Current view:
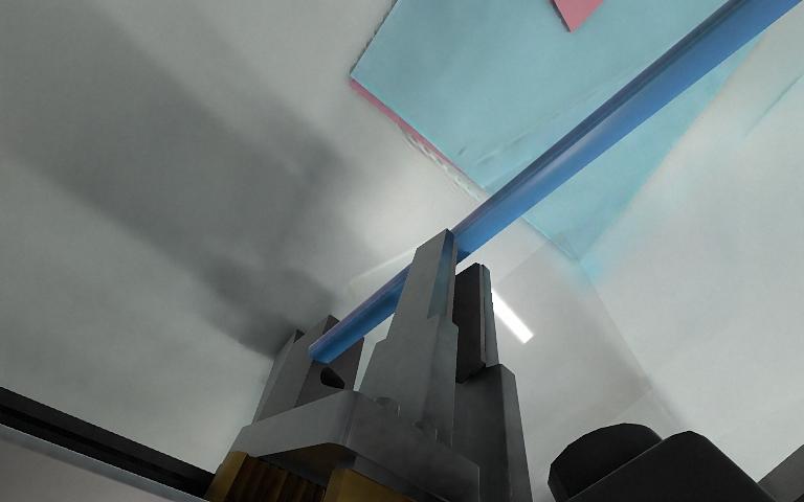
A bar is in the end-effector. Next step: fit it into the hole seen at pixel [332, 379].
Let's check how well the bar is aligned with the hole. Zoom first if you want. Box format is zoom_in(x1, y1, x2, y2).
zoom_in(270, 300, 380, 410)
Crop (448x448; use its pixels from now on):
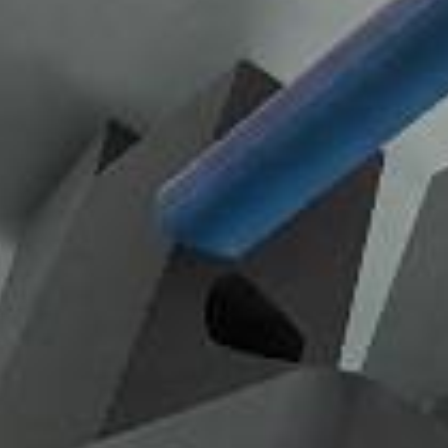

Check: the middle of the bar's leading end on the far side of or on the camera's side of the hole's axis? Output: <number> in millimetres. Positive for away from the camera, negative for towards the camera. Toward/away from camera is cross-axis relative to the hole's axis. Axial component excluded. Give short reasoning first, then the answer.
Leading end at (197, 224), hole at (256, 323)
Gap along the axis ≈ 2.3 mm
Pushed straight in, it lands at (187, 232)
Its miss has a component of 14.9 px towards the camera
Scale that way ≈ 6.57 px/mm
Offset = 14.9 / 6.57 = 2.3 mm
So: -2.3

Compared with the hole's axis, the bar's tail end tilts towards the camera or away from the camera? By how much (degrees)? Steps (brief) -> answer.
If it were straight, the bar would be seen about 41° from end-on
It's seen about 46° from end-on
Its tail end leans 46 - 41 = 5° away from the camera, so its leading end points towards the camera
So: Away, 5 degrees

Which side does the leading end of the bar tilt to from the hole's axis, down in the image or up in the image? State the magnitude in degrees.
Down, 2 degrees
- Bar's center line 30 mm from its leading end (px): (353, 100)
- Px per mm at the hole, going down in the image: 8.1
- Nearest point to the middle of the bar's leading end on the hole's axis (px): (266, 316)
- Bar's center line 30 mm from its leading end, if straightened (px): (346, 117)
